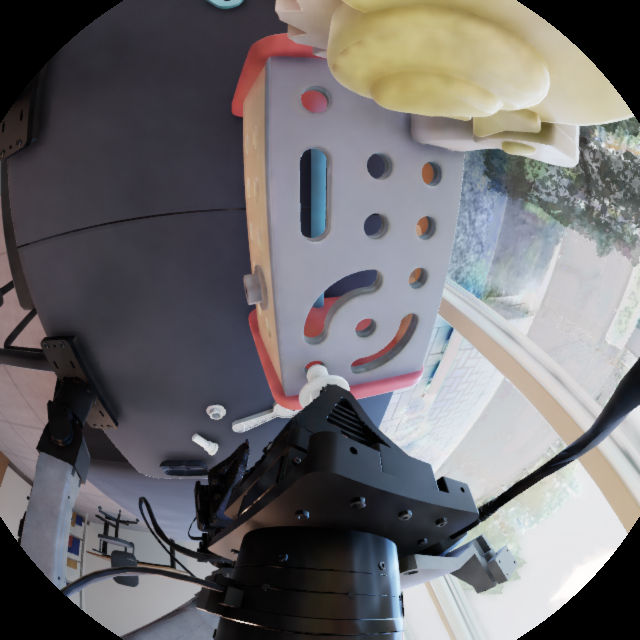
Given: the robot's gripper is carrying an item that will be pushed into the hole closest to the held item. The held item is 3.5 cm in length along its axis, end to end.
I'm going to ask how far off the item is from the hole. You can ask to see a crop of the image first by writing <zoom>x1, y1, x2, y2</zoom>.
<zoom>260, 320, 360, 420</zoom>
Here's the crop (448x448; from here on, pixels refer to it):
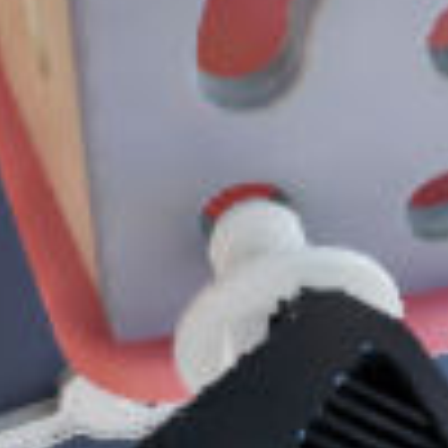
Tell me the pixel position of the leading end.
[251, 229]
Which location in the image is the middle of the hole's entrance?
[245, 220]
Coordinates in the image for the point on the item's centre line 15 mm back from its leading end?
[273, 293]
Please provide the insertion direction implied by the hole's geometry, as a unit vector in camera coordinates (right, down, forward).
[-0.25, -0.52, 0.82]
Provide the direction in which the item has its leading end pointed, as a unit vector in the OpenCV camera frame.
[-0.24, -0.51, 0.83]
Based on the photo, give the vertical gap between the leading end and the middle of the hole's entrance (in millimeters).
0.6 mm
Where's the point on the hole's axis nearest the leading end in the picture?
[246, 222]
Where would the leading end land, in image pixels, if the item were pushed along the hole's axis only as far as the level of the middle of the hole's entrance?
[250, 227]
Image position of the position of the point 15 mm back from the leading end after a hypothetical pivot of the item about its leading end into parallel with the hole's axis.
[274, 294]
